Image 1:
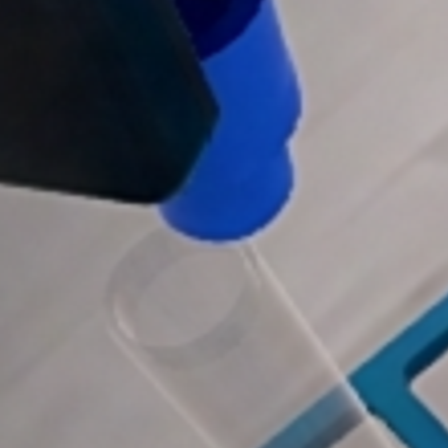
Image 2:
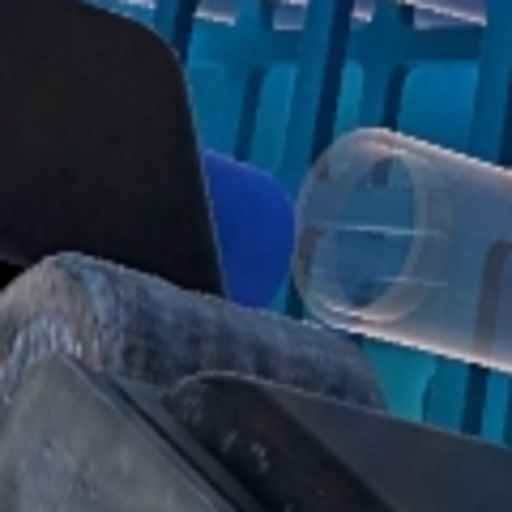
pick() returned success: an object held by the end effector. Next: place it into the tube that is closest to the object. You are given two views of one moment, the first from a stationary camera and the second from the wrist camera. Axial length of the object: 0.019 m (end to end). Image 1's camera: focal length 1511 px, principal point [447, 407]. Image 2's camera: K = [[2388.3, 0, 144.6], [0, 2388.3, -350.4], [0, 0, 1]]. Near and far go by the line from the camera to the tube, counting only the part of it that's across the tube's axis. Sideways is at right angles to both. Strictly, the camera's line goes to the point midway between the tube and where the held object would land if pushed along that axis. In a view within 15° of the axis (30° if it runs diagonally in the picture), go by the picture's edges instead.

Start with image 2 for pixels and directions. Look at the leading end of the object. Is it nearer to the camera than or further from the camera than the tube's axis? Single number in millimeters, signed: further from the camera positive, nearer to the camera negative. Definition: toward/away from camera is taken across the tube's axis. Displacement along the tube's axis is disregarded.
6.5
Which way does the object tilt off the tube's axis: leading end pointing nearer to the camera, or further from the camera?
nearer
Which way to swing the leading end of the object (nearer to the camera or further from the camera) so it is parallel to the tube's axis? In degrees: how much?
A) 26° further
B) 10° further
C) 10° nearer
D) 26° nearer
B
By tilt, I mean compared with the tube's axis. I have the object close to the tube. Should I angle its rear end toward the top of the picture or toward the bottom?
Bottom
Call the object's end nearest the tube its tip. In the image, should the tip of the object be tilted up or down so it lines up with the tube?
up
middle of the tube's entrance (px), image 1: [179, 286]
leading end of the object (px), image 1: [227, 192]
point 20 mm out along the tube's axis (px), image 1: [31, 103]
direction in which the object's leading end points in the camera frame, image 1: [0.09, 0.51, 0.85]
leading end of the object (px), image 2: [254, 257]
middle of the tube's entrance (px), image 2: [357, 226]
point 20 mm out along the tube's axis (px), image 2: [93, 150]
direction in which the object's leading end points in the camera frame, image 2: [0.84, 0.40, 0.37]
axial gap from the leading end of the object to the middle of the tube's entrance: 1.7 mm
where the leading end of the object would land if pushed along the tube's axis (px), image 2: [274, 262]
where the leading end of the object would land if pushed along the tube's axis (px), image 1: [237, 206]
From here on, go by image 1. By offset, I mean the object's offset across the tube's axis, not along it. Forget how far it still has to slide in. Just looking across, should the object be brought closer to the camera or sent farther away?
closer
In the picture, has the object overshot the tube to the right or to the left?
It has overshot to the right.
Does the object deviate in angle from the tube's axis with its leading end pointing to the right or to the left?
left
